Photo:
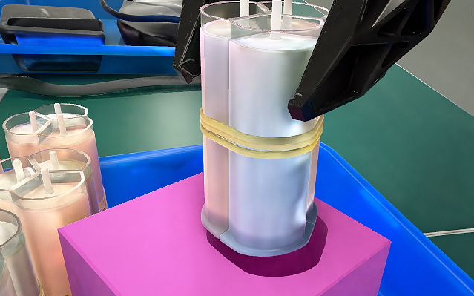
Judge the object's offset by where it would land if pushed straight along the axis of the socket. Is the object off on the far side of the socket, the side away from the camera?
Yes

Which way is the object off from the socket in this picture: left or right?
left
